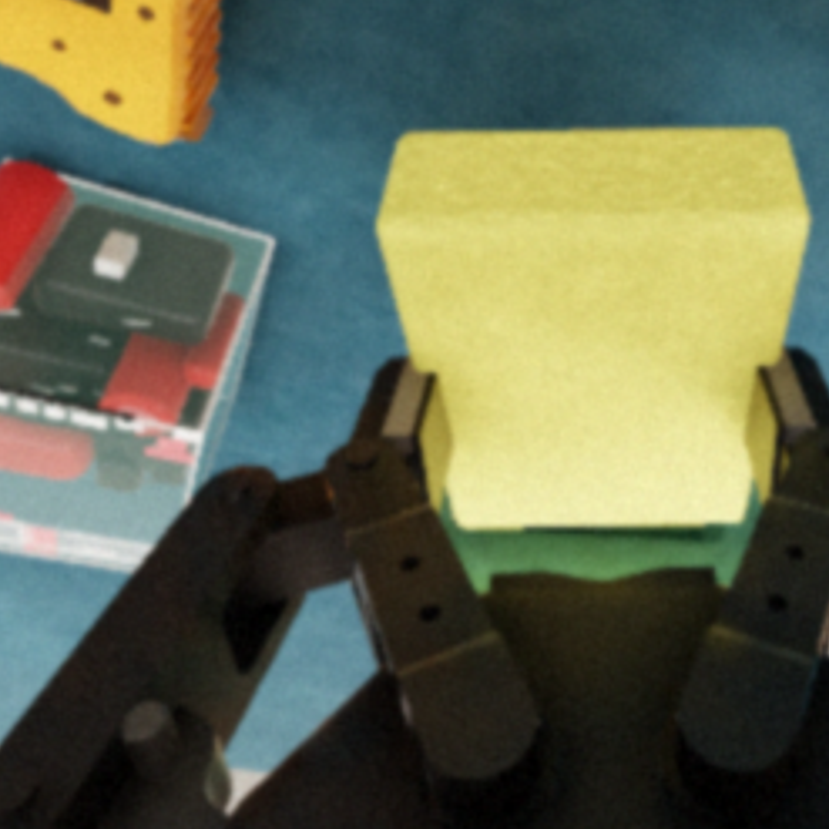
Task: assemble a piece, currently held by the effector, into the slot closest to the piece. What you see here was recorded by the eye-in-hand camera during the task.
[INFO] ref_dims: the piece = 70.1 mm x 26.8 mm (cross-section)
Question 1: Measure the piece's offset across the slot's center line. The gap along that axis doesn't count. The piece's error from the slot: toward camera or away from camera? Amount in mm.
Toward camera, 6.7 mm.

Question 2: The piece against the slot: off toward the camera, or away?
toward the camera

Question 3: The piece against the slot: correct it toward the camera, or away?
away

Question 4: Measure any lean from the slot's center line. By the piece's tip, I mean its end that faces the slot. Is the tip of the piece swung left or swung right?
It's swung right.

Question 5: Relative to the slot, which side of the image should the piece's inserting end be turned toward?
Left

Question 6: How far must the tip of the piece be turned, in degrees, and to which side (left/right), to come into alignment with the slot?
9.6 degrees, left

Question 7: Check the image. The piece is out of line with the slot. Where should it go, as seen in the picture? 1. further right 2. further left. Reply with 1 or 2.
2

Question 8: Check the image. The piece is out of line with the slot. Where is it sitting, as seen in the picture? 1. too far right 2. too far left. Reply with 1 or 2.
1
